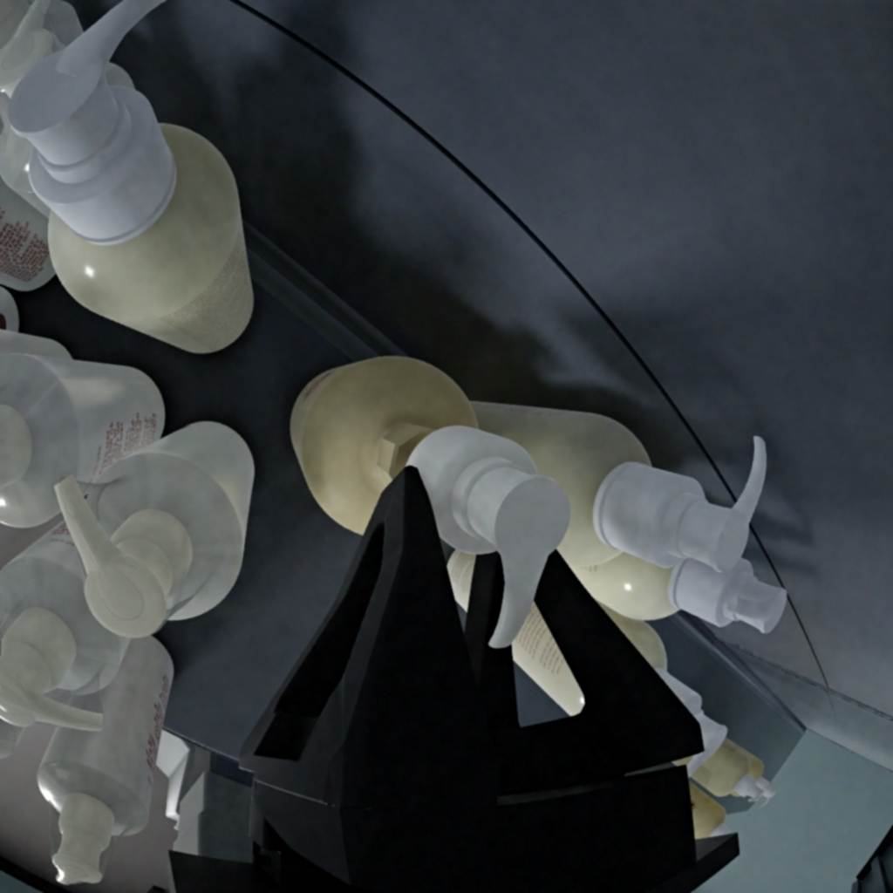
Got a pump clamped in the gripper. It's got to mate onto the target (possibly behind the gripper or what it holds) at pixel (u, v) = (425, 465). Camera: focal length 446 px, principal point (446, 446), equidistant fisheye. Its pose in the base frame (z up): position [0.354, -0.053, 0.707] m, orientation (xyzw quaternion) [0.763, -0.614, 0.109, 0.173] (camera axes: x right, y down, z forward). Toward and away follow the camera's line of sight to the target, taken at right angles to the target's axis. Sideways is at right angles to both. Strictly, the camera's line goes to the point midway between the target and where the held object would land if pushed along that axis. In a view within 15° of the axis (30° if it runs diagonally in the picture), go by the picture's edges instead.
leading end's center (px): (455, 479)
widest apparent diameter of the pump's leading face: 107 px
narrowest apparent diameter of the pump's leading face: 96 px
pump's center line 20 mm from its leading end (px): (488, 497)
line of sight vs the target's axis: 22°
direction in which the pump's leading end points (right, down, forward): [-0.37, -0.14, 0.92]
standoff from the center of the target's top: 19.2 mm
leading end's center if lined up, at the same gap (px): (449, 477)
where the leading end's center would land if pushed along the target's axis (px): (430, 467)
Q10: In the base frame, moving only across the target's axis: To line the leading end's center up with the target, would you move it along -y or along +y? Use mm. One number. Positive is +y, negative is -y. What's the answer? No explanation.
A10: 1.8
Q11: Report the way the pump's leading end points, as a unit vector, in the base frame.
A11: [0.01, 0.00, -1.00]
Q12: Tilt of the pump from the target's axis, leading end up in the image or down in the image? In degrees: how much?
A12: 1° up
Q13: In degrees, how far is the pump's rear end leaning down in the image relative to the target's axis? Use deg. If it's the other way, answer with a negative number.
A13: 1
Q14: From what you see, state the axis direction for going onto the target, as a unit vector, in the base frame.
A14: [0.00, 0.00, -1.00]
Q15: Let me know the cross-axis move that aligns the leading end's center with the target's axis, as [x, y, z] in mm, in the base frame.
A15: [0.3, 1.8, 0.0]
